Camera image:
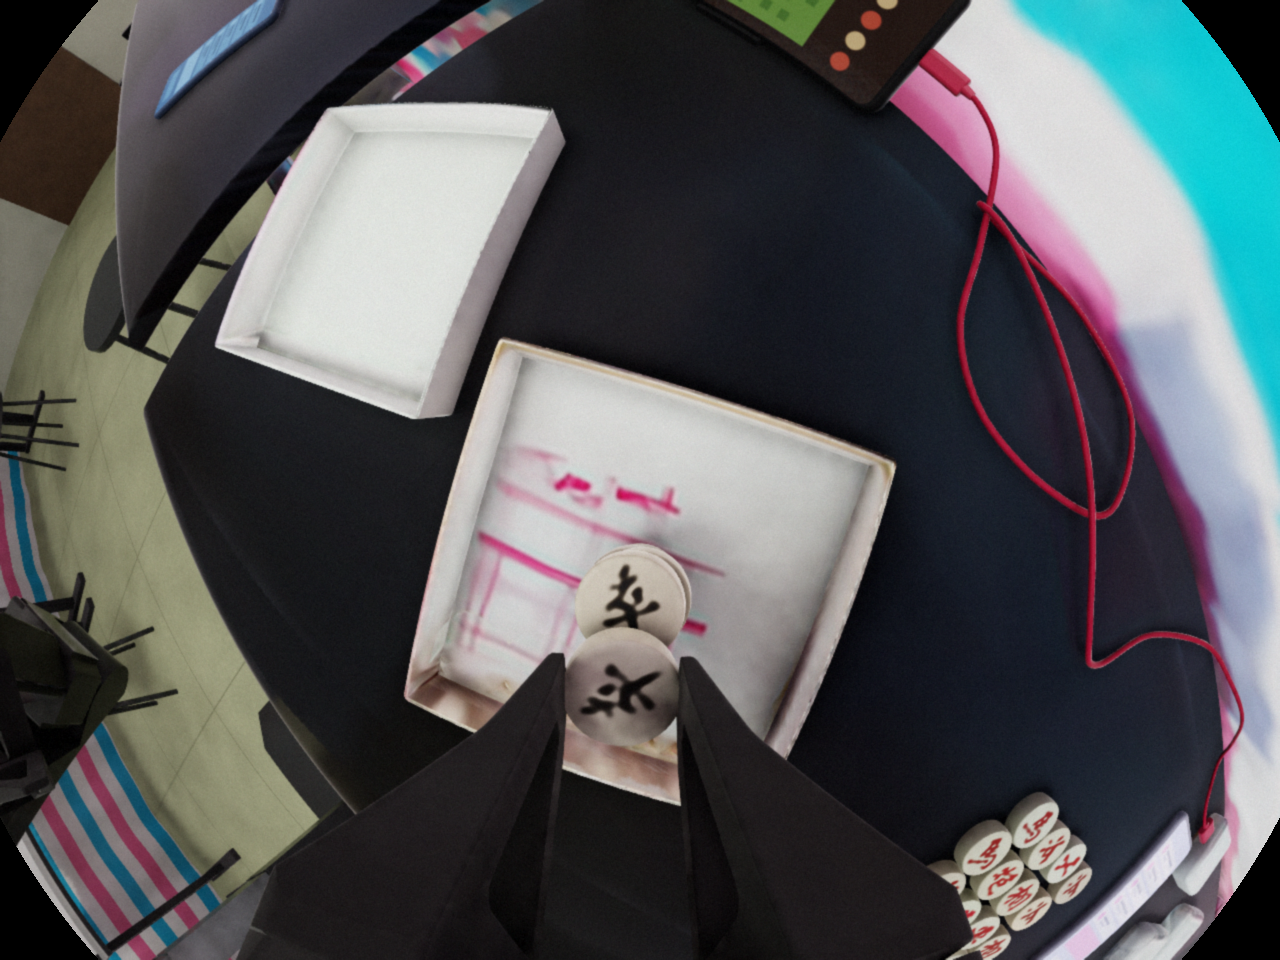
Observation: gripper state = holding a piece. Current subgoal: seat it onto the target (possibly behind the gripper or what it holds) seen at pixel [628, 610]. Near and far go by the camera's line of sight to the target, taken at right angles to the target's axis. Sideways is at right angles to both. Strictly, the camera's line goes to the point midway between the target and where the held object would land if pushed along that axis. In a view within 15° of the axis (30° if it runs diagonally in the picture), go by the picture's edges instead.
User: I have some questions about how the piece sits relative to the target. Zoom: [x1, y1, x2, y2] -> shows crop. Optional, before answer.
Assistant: [440, 450, 840, 850]
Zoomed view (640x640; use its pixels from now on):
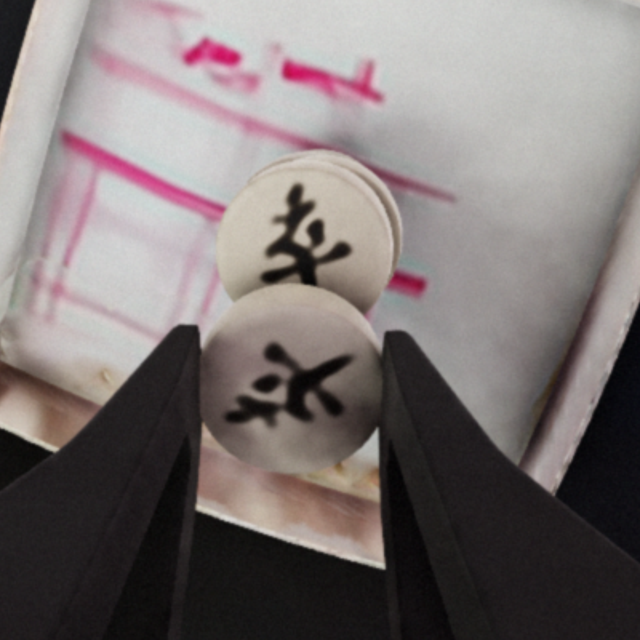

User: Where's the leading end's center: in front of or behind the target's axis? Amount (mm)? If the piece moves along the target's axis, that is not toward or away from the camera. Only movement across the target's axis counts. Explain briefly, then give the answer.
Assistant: Leading end at (292, 365), target at (301, 256)
Gap along the axis ≈ 3.0 mm
Pushed straight on, it lands at (294, 358)
Its miss has a component of 97.4 px away from the viewer
Scale that way ≈ 6.27 px/mm
Offset = 97.4 / 6.27 = 15.5 mm
Answer: Behind, 15.5 mm

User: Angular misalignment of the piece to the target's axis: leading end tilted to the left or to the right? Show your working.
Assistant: Leading end at (292, 365)
10 mm back along its center line: (290, 393)
If it were straight, that would be at (282, 392)
The difference has a component of 7.8 px to the right
At about 7.38 px/mm, that's 7.8 / 7.38 = 1.1 mm
Its back end leans asin(1.1 / 10) = 6° that way, so its leading end points to the left
Answer: Left
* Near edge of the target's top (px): (333, 173)
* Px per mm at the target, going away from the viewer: 6.5
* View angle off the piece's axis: 23°
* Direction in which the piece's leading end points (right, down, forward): [-0.01, 0.00, 1.00]
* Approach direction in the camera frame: [0.09, 0.02, 1.00]
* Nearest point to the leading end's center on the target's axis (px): (298, 261)
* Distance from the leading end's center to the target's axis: 16.3 mm
